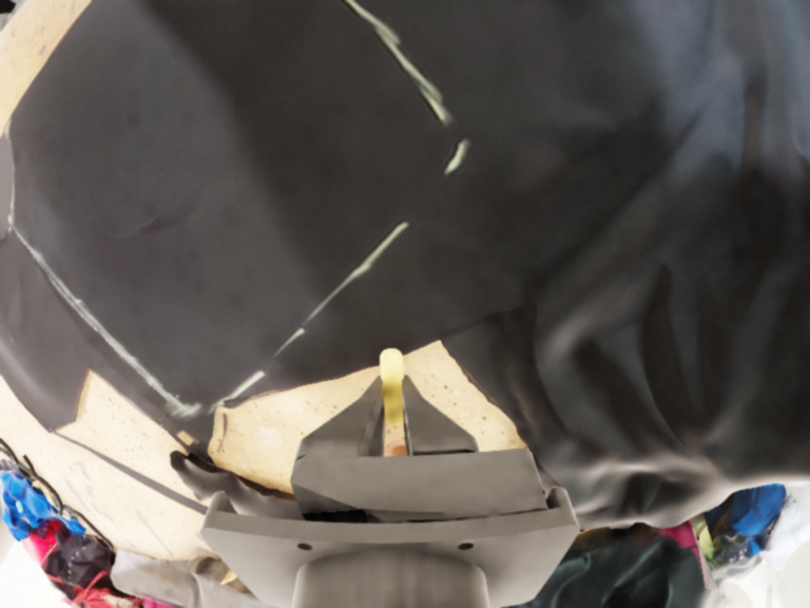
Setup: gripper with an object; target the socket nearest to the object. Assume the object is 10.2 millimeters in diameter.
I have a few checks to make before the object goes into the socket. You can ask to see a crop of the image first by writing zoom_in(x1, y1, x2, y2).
zoom_in(330, 360, 470, 500)
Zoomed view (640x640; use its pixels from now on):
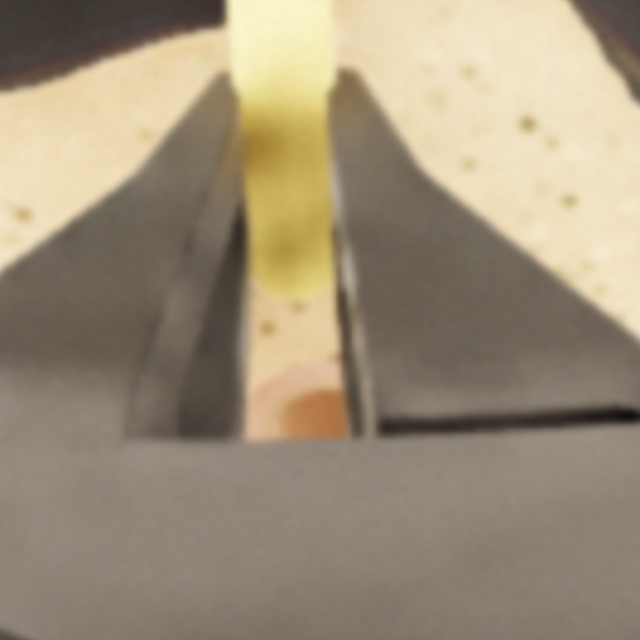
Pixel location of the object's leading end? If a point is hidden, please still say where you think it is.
(296,287)
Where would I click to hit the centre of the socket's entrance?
(327,426)
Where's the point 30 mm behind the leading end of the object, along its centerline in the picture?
(281,40)
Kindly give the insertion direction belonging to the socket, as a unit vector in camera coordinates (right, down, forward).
[0.04, 0.90, 0.43]
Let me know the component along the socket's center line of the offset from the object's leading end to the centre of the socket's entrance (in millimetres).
25 mm
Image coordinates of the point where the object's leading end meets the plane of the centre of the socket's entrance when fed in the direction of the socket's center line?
(307,436)
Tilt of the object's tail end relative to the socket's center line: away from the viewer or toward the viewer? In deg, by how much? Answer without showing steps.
away, 9.4°
